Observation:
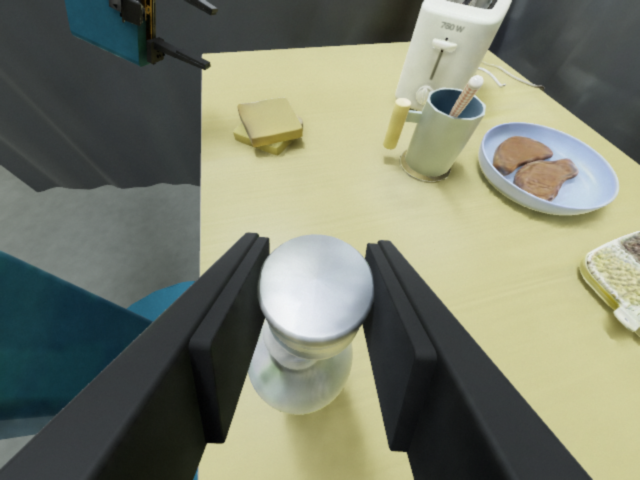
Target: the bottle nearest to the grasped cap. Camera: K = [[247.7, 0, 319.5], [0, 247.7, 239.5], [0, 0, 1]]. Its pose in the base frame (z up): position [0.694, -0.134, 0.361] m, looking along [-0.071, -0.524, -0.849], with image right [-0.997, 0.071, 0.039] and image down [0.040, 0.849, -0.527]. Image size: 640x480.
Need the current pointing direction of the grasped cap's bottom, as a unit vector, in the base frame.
[0.01, 0.06, -1.00]
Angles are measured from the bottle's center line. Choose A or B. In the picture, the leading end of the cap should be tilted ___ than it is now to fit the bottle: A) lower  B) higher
B
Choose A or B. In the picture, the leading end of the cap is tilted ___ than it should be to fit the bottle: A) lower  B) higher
A
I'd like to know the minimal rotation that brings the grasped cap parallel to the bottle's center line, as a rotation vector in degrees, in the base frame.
[-3, 0, 0]
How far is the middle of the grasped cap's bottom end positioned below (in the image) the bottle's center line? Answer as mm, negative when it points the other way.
0.6
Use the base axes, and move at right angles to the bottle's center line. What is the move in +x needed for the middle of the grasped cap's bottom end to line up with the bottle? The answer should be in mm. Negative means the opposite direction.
6.9
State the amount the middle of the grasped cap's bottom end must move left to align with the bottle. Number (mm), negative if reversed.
7.0
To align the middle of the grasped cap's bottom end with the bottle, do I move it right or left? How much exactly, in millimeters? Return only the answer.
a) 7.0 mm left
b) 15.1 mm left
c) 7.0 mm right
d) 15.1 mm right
a
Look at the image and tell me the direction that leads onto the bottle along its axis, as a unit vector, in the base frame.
[0.00, 0.00, -1.00]
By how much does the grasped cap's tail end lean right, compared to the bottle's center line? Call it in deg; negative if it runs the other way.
0
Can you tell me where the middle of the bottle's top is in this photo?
(296, 328)
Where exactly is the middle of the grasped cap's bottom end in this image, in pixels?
(314, 310)
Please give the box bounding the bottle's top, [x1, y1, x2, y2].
[263, 296, 328, 364]
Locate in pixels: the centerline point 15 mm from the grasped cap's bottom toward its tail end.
(315, 291)
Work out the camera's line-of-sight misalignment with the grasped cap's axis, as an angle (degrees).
19°
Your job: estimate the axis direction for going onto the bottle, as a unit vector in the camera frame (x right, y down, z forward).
[-0.04, 0.53, 0.85]
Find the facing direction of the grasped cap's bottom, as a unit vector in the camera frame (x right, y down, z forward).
[-0.04, 0.58, 0.82]
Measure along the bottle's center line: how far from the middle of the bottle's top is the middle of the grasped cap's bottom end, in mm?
Can't tell exactly when looking along the axis: roughly 20 to 32 mm. A side view would settle it.
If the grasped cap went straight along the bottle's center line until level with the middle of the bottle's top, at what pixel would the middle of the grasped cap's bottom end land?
(313, 329)
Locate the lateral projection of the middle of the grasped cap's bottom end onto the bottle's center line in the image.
(292, 308)
